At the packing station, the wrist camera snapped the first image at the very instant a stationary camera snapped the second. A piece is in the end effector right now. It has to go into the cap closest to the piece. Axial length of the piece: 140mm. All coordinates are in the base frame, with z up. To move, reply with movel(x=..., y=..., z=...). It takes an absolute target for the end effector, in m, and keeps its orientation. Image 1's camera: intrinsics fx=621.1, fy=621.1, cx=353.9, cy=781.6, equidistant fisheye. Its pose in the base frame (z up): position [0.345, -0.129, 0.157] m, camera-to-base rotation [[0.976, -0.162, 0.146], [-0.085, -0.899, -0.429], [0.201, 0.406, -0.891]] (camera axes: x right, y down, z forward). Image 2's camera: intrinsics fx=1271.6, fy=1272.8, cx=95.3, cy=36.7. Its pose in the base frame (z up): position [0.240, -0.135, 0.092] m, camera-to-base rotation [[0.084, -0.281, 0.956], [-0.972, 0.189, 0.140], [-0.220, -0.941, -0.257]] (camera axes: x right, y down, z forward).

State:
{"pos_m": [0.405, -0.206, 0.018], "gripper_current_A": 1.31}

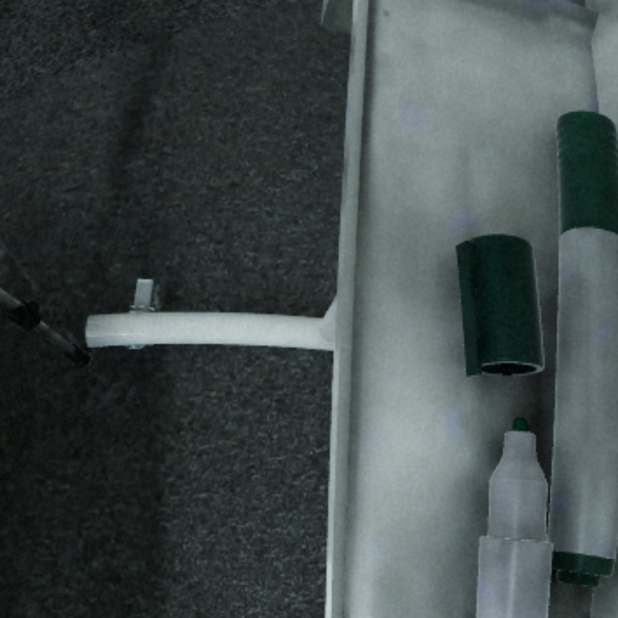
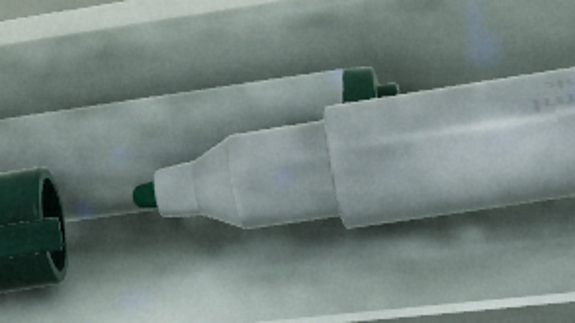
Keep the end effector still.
movel(x=0.405, y=-0.206, z=0.018)
